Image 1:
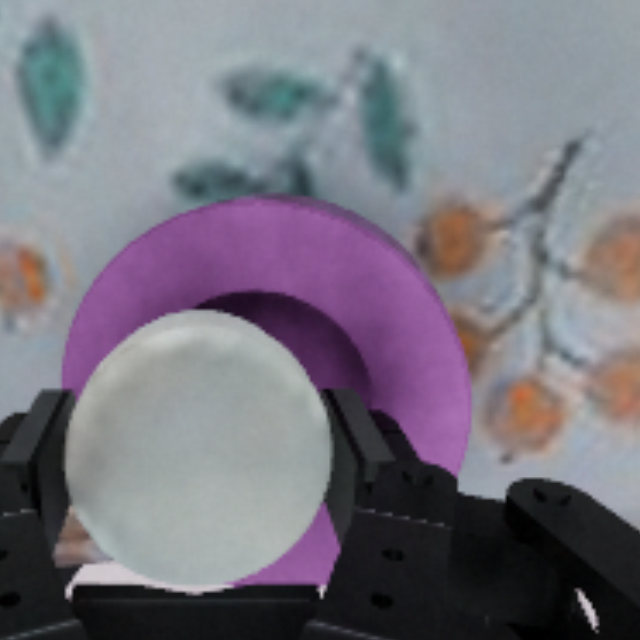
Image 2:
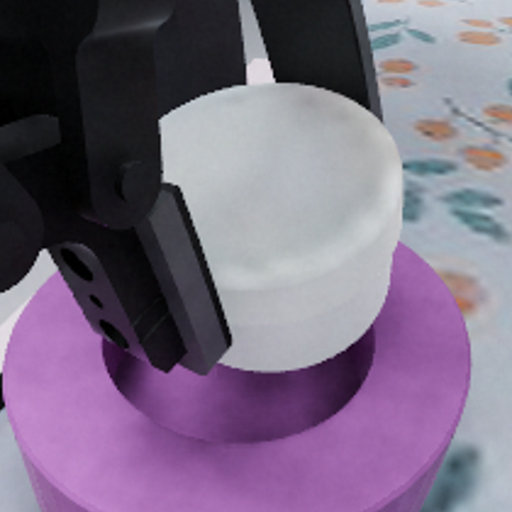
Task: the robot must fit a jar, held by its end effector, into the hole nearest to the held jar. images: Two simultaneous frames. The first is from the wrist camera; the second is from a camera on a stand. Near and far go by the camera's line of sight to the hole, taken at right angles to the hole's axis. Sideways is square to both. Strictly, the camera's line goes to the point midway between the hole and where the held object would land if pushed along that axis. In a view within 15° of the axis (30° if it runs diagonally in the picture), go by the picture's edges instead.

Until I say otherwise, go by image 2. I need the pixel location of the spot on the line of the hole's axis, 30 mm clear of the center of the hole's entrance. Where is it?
(234, 204)
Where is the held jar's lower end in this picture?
(272, 271)
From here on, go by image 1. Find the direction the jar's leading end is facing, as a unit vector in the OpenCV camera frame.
[0.03, -0.28, 0.96]
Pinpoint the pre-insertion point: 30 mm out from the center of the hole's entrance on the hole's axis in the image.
(229, 460)
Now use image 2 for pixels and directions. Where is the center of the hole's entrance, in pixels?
(237, 327)
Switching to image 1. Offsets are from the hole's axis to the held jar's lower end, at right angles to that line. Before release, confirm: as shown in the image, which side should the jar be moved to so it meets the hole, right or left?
Right
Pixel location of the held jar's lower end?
(196, 416)
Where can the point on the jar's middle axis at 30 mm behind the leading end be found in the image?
(195, 467)
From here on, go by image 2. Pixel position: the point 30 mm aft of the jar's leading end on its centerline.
(252, 161)
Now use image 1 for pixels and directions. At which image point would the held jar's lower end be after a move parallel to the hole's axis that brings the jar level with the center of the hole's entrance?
(203, 407)
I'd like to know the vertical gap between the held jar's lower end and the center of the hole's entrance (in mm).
7 mm
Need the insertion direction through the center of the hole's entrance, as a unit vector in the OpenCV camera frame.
[0.24, -0.29, 0.93]
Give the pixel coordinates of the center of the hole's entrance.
(251, 412)
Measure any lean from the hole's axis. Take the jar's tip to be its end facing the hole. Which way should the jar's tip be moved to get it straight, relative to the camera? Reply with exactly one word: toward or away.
toward
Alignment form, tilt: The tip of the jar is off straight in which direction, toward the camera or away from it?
The tip is off straight by 6° away from the camera.
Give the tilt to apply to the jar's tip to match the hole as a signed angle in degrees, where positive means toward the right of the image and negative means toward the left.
+11°
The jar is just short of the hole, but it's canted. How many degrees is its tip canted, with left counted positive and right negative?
+11°
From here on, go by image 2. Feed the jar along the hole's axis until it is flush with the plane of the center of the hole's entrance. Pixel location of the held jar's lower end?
(271, 296)
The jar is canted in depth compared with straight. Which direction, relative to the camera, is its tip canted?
Away from the camera
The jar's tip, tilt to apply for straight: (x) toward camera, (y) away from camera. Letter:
x
